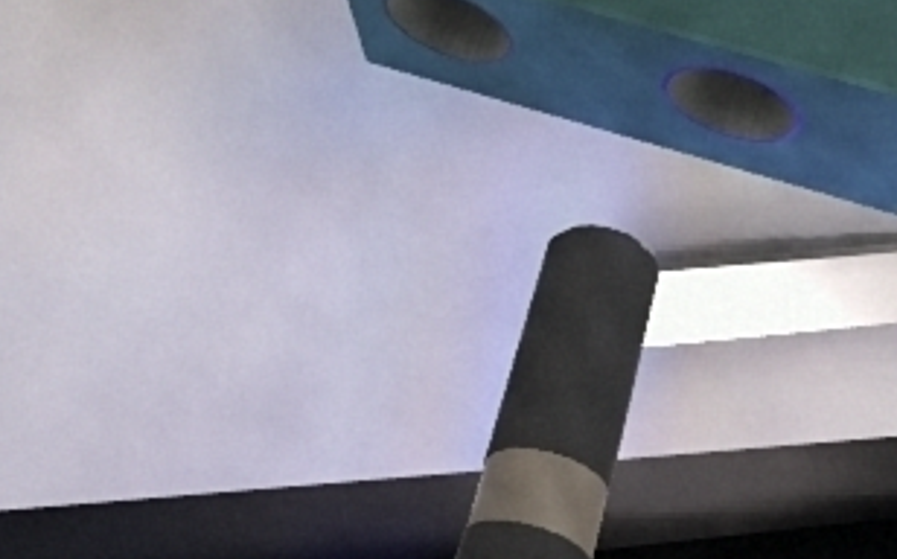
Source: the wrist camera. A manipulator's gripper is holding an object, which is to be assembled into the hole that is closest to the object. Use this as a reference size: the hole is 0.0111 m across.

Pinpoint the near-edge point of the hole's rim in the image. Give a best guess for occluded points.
[742, 75]
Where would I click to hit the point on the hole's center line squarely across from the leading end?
[679, 269]
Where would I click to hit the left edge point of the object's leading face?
[549, 238]
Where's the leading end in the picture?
[604, 253]
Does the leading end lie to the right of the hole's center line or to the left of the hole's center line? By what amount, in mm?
6.0 mm left
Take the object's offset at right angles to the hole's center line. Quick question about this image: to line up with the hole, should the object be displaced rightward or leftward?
It should be displaced rightward.
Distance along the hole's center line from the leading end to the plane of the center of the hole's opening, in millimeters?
14.7 mm
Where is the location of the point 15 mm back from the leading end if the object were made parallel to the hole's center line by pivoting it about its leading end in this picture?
[538, 444]
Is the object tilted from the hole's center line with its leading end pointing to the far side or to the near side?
Far side
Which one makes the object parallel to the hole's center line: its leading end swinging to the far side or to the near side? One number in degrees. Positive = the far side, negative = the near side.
-10
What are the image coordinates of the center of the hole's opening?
[731, 104]
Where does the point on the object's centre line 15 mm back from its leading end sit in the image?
[557, 436]
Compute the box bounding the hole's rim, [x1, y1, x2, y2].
[667, 68, 796, 139]
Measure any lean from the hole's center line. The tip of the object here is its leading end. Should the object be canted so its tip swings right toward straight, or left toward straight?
Right
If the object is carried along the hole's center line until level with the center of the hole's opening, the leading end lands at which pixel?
[660, 92]
